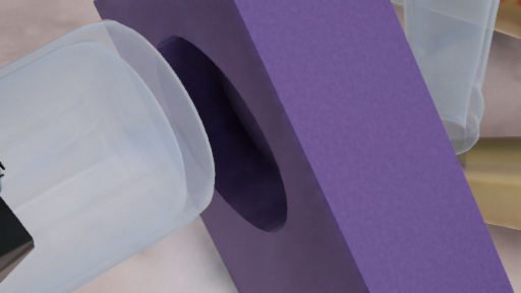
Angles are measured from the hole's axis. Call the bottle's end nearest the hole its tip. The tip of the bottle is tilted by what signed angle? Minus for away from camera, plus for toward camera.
-4°
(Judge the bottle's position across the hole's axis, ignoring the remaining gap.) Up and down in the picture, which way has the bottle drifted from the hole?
Up
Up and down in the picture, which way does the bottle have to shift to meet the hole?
Down
